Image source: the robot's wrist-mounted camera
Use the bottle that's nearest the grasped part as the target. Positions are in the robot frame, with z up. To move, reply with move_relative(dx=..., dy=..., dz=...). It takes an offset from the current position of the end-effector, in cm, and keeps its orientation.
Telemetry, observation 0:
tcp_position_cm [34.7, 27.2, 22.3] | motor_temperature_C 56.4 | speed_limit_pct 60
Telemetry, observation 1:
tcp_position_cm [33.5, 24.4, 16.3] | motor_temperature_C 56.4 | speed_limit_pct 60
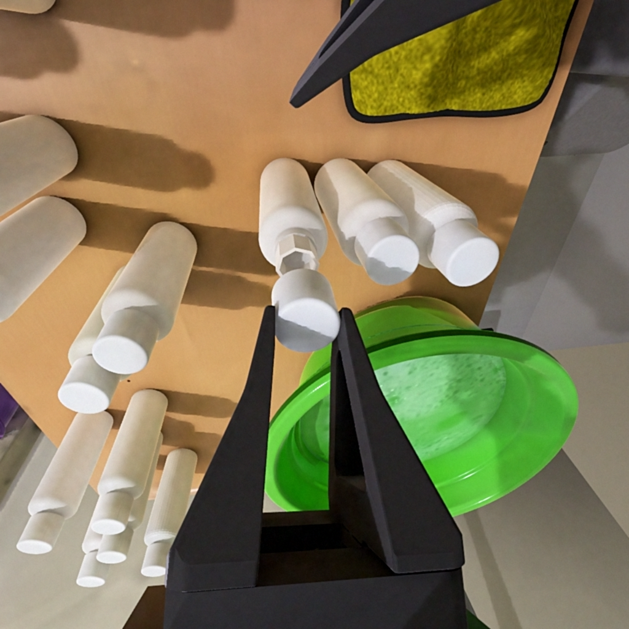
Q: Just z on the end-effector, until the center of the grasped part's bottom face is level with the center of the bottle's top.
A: move_relative(dx=0.0, dy=0.0, dz=-2.0)
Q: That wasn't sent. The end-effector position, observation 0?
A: [34.7, 27.2, 22.3]
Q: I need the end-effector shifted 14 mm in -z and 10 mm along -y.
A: move_relative(dx=0.0, dy=-1.0, dz=-1.4)
